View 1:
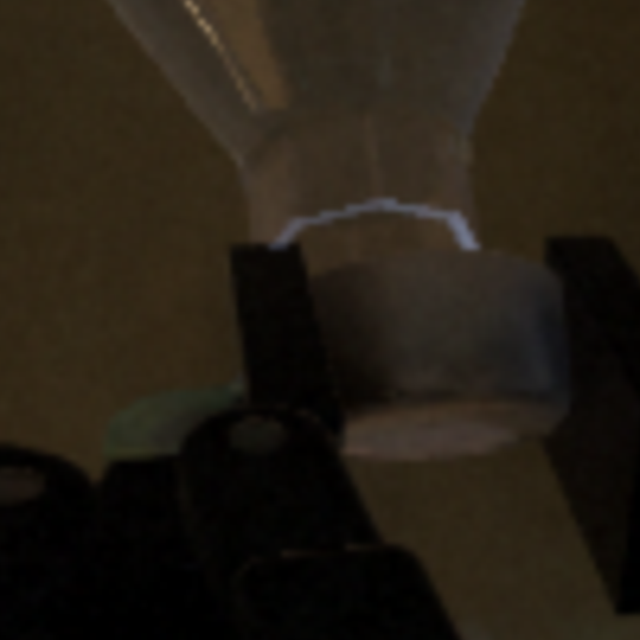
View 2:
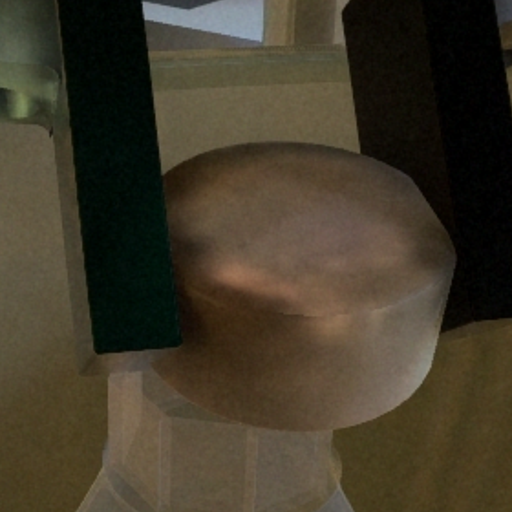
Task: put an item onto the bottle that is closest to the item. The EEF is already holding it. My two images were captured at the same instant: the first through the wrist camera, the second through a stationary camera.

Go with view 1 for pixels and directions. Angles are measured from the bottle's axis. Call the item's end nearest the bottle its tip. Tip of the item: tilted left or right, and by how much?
Right by 3°

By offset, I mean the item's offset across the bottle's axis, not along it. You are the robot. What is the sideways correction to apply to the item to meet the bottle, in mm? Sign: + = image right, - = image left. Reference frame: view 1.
-5 mm

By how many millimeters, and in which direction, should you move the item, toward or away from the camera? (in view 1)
2 mm toward the camera

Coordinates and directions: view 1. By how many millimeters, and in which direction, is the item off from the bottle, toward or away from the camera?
2 mm away from the camera

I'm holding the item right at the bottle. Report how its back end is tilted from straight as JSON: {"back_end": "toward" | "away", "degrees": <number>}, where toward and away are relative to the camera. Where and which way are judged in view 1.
{"back_end": "away", "degrees": 10}

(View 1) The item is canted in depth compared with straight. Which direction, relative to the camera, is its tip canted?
Toward the camera

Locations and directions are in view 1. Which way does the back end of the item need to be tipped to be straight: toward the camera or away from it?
The back end needs to be tipped toward the camera.
